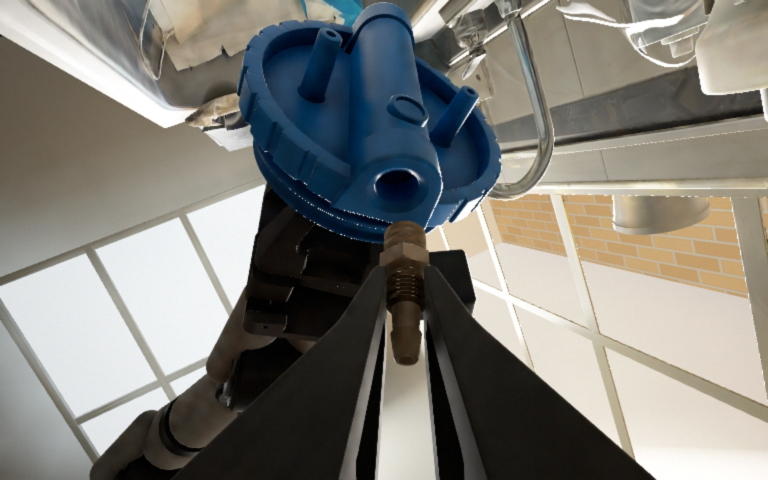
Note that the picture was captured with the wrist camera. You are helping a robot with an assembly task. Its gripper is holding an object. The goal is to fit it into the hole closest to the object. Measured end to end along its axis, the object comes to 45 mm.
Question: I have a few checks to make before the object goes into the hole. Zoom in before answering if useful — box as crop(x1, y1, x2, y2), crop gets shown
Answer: crop(300, 120, 570, 390)
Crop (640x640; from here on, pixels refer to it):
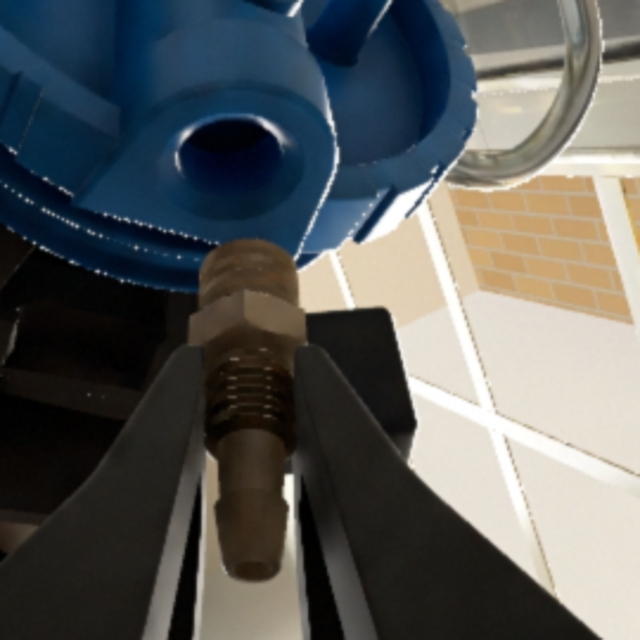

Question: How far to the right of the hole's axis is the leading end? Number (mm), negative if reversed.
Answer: 1

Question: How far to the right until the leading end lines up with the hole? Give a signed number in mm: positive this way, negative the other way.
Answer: -1
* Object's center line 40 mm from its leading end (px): (251, 532)
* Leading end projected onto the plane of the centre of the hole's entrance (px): (245, 237)
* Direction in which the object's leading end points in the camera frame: [0.03, -0.70, 0.71]
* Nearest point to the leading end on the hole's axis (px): (233, 204)
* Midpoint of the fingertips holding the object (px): (249, 383)

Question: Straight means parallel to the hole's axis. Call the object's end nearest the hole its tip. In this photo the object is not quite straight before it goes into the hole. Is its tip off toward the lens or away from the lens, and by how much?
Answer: Away from the lens, 6°
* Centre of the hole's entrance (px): (230, 169)
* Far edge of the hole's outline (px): (235, 215)

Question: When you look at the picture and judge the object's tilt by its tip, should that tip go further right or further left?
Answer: The tip should go further left.
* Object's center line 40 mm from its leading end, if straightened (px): (276, 549)

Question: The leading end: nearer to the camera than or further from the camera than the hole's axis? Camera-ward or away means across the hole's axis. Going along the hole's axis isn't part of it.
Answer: Further
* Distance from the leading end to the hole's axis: 13 mm
